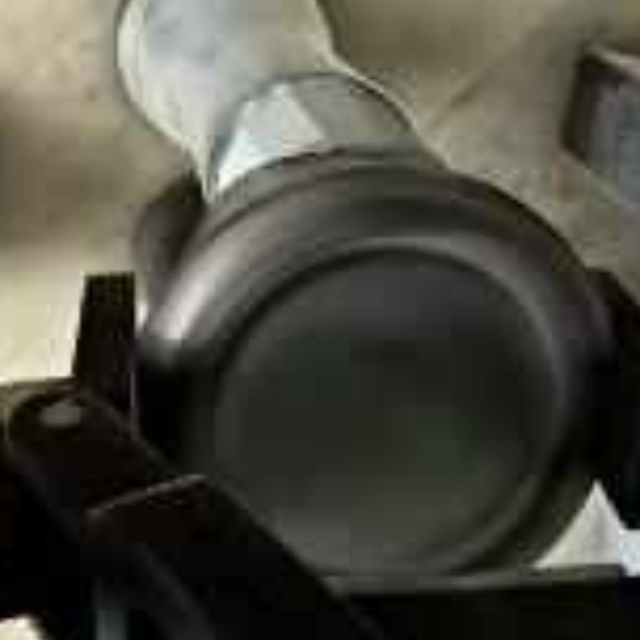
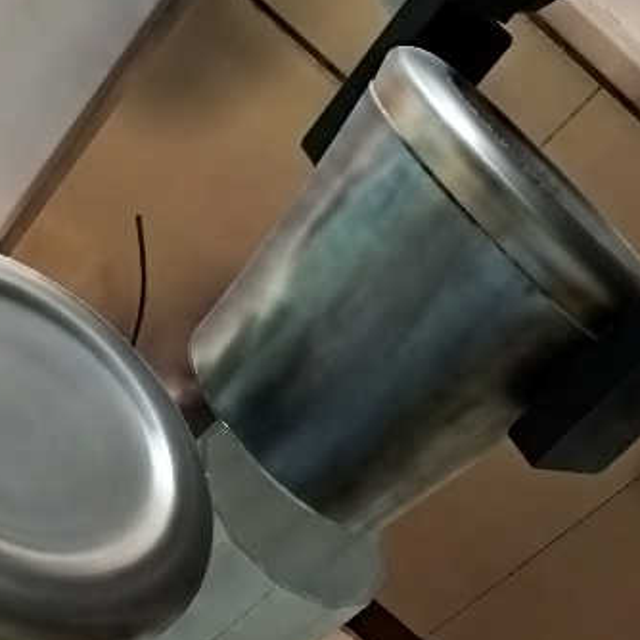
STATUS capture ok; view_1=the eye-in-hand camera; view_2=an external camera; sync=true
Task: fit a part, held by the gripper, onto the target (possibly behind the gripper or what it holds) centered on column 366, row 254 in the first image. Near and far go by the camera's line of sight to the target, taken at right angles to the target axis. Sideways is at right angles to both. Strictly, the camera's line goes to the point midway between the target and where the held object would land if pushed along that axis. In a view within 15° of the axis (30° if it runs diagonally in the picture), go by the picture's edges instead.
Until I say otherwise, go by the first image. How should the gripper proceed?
Swing the part's rear end 6 degrees to the right and 9 degrees toward the bottom of the picture, pivoting on its leading end. Move the part 11.2 mm to the right and 2.7 mm toward the top of the picture. Then slide it straight on.
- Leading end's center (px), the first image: (316, 289)
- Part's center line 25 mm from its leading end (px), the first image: (340, 335)
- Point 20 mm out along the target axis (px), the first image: (399, 302)
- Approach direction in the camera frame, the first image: [-0.11, -0.46, 0.88]
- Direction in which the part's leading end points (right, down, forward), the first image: [-0.01, -0.32, 0.95]
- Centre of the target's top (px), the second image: (295, 506)
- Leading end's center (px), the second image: (290, 427)
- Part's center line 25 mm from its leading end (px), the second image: (390, 332)
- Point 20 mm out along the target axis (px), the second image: (369, 440)
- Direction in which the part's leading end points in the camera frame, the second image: [-0.66, 0.64, 0.38]
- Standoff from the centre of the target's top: 8.2 mm
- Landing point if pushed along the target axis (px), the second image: (262, 454)
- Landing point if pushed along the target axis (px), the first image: (305, 270)
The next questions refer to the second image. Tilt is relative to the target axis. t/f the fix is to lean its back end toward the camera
true
